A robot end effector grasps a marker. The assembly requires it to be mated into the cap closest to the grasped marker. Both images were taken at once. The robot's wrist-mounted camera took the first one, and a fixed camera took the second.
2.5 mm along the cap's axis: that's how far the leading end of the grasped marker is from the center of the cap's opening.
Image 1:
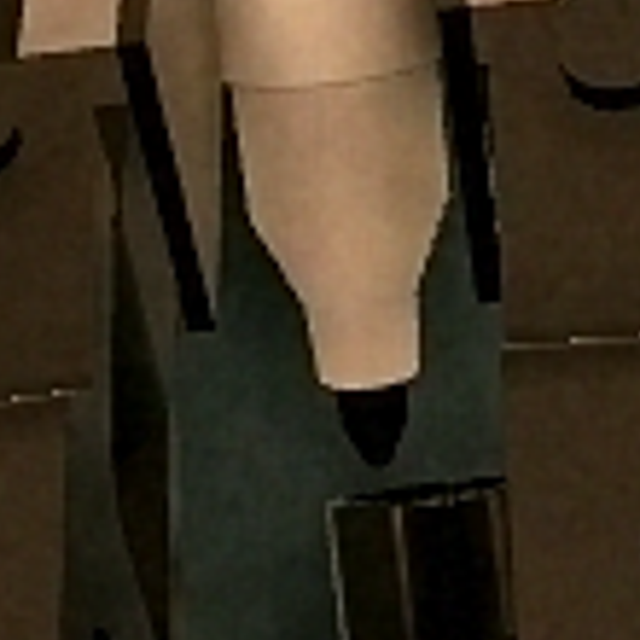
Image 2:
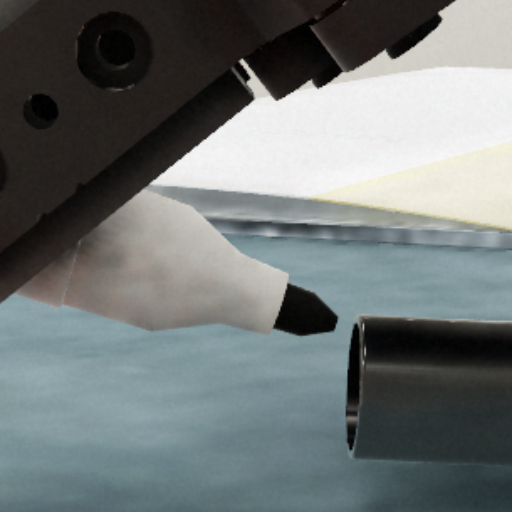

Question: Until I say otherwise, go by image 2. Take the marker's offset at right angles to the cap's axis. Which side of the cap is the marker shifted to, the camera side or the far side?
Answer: The camera side, 4.5 mm.

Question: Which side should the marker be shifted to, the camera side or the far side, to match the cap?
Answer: The far side, 4.5 mm.

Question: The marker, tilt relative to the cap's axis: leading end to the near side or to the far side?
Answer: Far side
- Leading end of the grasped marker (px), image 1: [379, 463]
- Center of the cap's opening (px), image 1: [435, 489]
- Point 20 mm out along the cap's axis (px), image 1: [398, 192]
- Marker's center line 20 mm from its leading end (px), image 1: [343, 160]
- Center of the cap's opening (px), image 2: [353, 386]
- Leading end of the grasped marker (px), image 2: [335, 323]
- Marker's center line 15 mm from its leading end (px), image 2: [191, 275]
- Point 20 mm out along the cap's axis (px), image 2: [156, 378]
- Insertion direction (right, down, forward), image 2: [1.00, 0.04, 0.08]
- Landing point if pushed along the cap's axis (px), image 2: [360, 325]
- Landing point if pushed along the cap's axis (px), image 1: [384, 503]
